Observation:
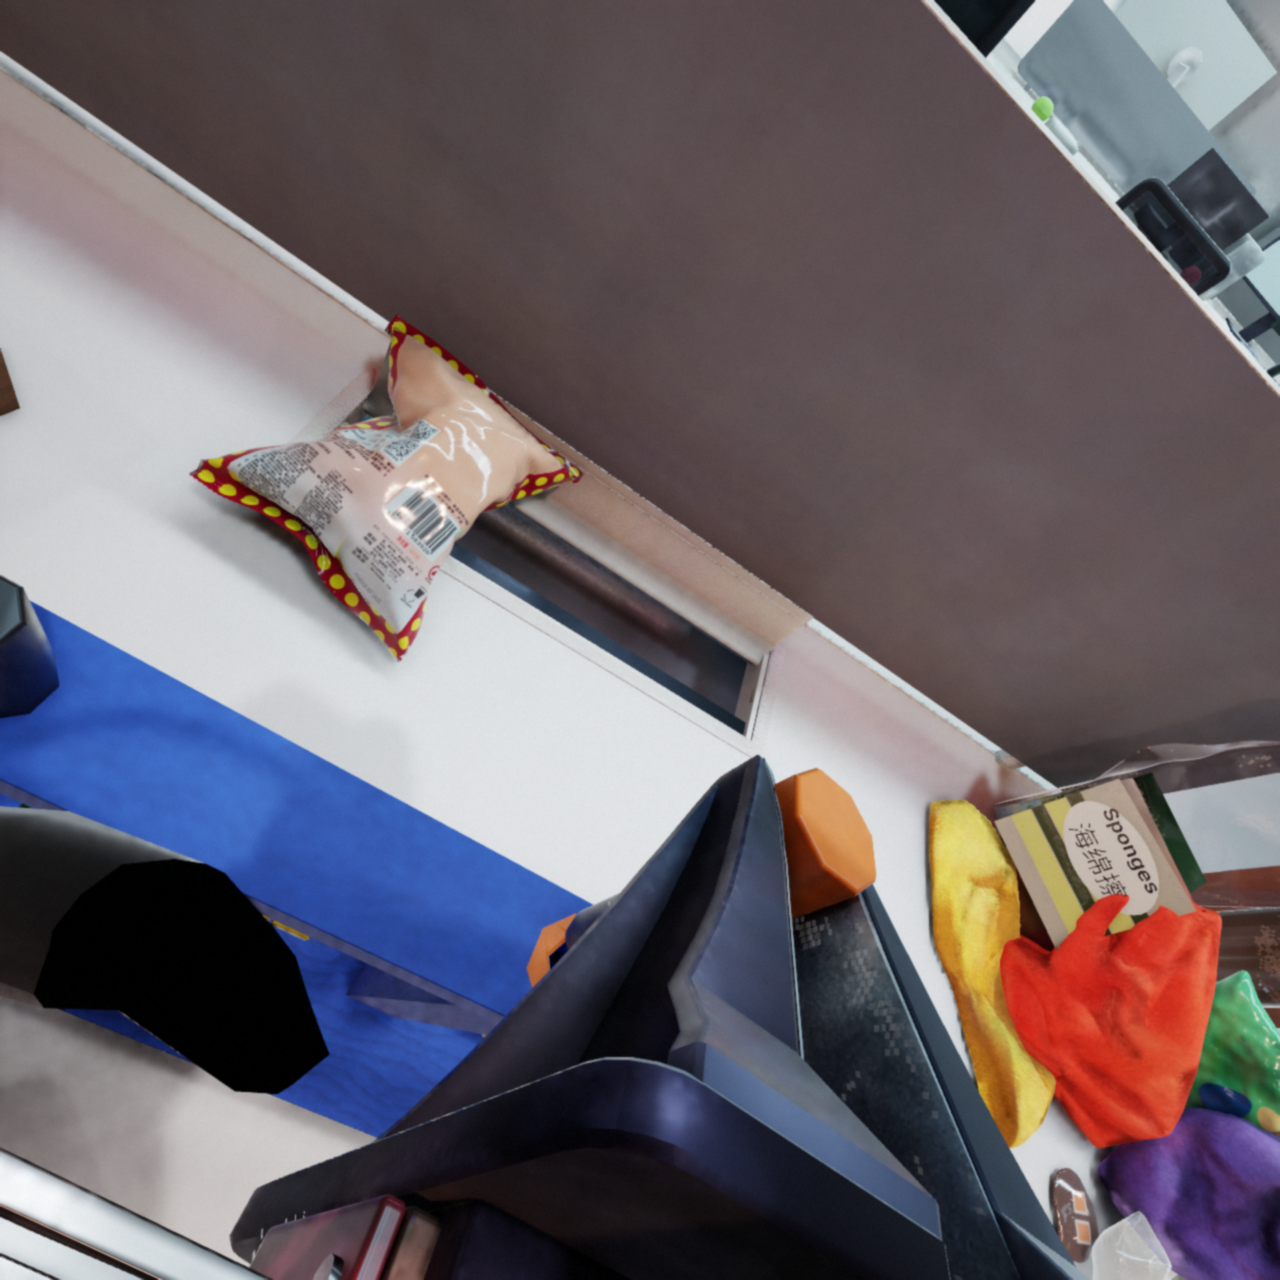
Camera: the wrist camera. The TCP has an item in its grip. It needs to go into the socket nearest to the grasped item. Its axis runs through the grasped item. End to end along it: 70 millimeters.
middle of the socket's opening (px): (573, 967)
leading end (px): (576, 939)
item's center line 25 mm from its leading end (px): (652, 906)
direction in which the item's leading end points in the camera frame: [-0.66, 0.51, 0.55]
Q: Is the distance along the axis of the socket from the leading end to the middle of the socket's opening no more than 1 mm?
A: no
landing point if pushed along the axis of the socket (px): (551, 942)
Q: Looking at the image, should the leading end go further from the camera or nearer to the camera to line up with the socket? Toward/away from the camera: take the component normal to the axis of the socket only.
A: further
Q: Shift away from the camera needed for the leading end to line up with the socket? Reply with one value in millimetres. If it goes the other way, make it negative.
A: +6
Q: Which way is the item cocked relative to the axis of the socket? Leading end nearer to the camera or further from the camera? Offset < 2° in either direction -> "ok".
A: nearer
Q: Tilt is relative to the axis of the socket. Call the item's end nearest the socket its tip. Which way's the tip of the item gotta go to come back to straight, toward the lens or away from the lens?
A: Away
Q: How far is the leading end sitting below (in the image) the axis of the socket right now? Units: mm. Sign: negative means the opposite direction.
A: -6
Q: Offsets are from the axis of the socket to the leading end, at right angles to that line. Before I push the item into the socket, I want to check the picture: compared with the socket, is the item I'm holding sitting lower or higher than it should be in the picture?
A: higher
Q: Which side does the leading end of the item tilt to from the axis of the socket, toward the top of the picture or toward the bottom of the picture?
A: down
